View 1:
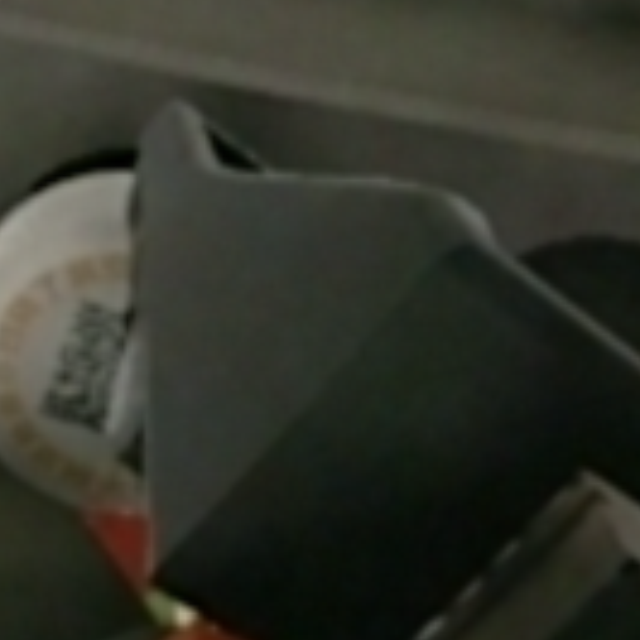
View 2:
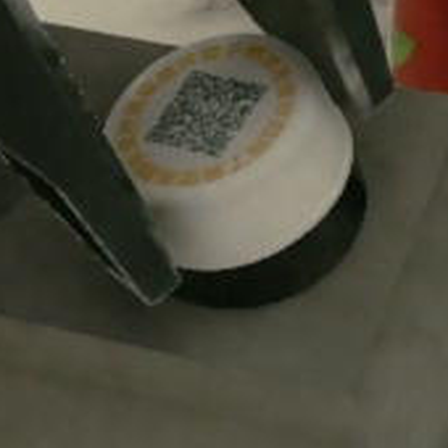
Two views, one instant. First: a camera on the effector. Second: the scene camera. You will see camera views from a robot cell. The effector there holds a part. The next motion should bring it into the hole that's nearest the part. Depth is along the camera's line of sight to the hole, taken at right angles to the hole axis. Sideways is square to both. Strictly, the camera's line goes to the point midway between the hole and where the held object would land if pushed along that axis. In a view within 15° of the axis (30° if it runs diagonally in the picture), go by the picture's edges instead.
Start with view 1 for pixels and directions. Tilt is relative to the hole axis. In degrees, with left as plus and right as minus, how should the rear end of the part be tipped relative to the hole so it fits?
+11°
